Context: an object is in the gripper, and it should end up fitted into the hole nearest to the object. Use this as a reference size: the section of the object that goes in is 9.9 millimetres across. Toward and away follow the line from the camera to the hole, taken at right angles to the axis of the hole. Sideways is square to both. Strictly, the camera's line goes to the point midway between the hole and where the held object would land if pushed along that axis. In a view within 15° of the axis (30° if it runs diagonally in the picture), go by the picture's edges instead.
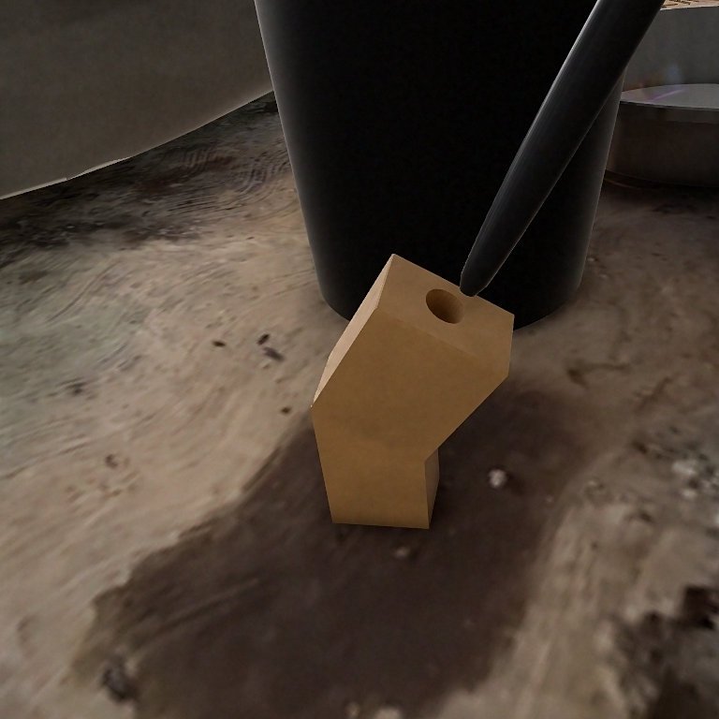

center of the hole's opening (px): [445, 305]
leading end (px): [467, 291]
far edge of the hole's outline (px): [453, 295]
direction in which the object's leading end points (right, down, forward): [-0.36, 0.73, 0.58]
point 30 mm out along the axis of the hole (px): [511, 219]
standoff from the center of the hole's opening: 8.8 mm
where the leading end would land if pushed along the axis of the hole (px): [449, 314]
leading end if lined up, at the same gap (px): [463, 282]

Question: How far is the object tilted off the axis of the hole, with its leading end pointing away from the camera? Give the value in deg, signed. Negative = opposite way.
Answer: -9

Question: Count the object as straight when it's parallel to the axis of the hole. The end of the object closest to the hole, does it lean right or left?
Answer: It leans right.

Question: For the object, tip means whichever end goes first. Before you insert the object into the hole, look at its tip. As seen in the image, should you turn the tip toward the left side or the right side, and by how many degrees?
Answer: The left side, 8 degrees

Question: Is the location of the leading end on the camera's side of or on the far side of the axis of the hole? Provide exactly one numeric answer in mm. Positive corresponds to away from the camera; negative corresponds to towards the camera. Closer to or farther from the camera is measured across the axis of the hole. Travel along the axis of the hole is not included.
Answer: -1.8
